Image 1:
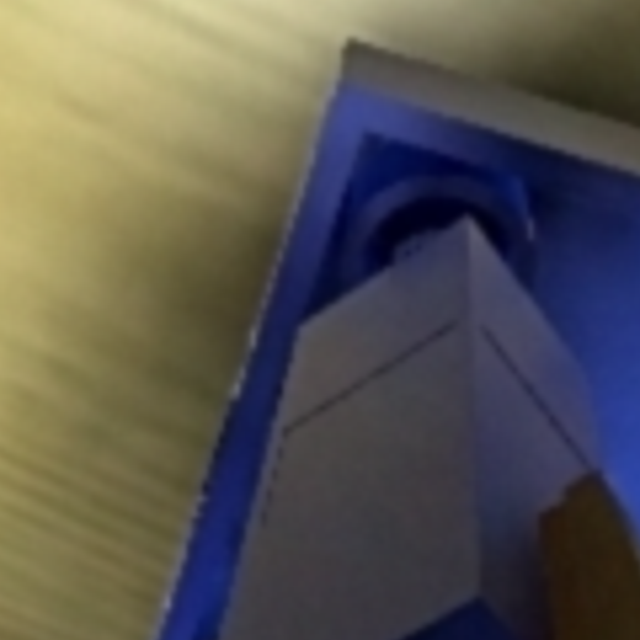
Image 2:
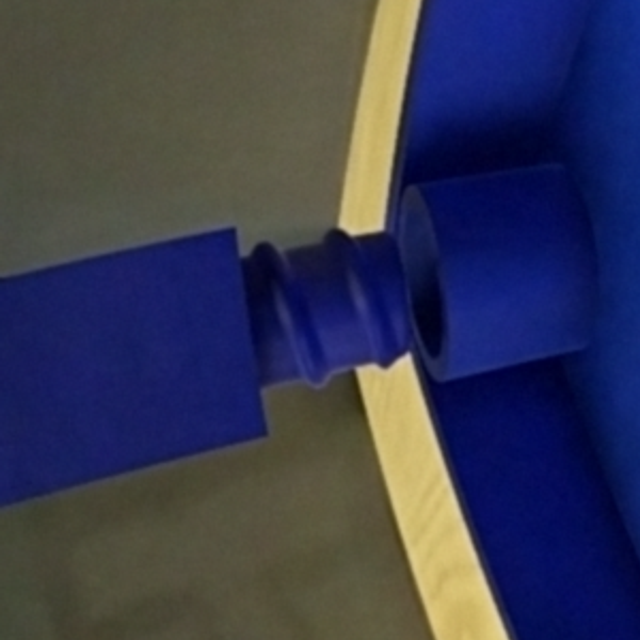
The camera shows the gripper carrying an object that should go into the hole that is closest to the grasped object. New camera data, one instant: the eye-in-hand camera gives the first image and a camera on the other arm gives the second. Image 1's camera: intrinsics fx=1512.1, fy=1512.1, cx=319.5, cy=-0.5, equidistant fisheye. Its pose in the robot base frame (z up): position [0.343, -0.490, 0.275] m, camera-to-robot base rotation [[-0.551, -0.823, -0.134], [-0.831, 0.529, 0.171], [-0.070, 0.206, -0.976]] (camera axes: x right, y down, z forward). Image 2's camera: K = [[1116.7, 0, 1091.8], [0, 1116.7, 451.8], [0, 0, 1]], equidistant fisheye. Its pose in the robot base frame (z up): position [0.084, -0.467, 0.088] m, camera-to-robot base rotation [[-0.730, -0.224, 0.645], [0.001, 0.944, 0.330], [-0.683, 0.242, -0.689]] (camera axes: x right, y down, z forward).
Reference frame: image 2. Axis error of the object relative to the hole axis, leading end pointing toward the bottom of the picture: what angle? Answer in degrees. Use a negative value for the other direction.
1
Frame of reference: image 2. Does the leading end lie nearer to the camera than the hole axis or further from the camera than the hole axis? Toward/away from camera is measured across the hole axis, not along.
Nearer
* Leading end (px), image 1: (442, 288)
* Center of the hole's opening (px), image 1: (438, 266)
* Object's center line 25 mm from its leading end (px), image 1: (441, 349)
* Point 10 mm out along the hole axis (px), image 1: (438, 291)
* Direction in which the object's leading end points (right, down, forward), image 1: [0.08, -0.17, 0.98]
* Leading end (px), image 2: (397, 293)
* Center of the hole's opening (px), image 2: (422, 284)
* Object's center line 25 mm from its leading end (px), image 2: (247, 324)
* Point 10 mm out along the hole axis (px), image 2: (364, 296)
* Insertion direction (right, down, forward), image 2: [0.68, -0.24, 0.69]
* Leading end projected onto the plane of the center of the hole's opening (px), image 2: (425, 287)
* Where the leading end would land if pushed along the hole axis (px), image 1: (442, 277)
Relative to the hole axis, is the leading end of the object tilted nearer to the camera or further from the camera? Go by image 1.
Further
